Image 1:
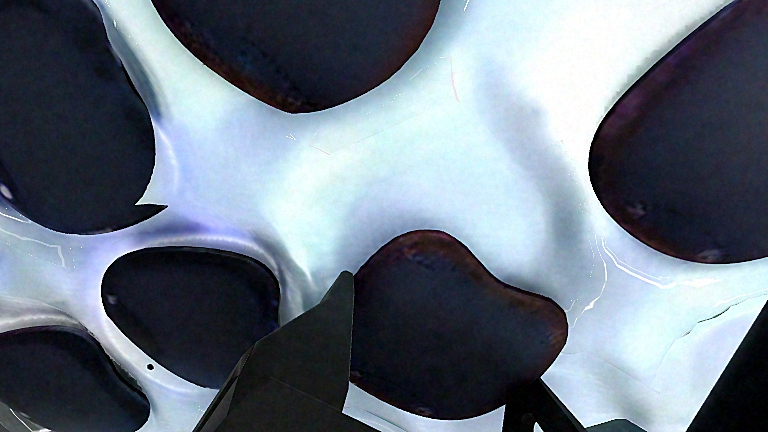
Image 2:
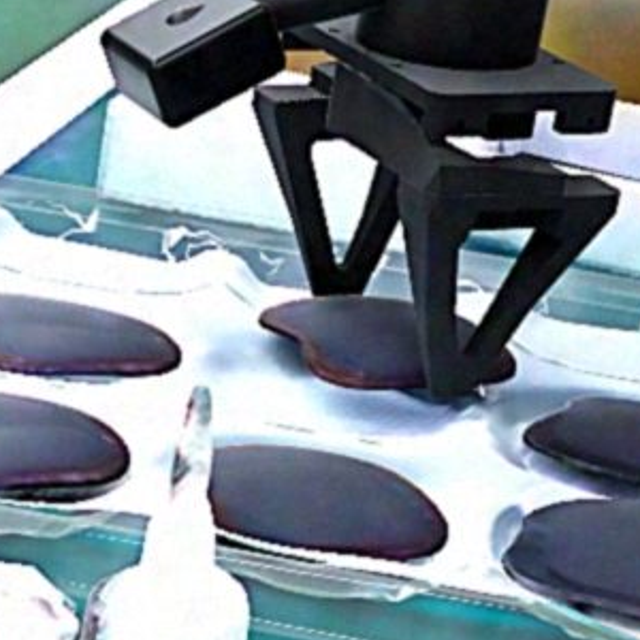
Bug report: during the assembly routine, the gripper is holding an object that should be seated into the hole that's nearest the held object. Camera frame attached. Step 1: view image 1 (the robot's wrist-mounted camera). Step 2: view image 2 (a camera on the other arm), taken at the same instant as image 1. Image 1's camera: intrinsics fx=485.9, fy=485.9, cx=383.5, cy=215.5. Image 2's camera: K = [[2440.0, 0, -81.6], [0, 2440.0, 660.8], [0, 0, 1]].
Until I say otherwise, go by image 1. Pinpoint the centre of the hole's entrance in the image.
(442, 264)
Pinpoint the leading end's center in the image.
(438, 333)
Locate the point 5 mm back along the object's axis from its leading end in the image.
(437, 343)
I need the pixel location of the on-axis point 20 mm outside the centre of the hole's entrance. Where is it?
(441, 305)
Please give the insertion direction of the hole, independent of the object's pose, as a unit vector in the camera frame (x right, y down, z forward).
[0.12, -0.52, 0.84]
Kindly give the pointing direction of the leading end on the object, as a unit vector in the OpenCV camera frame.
[0.11, -0.50, 0.86]
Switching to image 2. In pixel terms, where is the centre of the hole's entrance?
(341, 380)
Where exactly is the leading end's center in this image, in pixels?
(384, 347)
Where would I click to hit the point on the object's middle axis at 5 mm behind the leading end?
(387, 333)
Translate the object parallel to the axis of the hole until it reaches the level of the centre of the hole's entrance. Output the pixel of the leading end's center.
(381, 363)
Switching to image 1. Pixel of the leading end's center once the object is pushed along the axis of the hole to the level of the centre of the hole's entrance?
(438, 322)
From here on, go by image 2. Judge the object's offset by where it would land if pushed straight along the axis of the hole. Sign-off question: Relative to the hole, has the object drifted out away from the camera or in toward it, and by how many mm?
Out away from the camera, 23.5 mm
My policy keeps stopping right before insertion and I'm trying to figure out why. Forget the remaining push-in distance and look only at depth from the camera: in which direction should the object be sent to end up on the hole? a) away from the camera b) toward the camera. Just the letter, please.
b
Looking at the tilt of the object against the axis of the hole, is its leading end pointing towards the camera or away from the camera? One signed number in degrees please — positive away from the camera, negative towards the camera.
1
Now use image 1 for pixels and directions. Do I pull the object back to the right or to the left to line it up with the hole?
right
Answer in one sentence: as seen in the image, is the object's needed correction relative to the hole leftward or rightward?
Its needed correction is rightward.
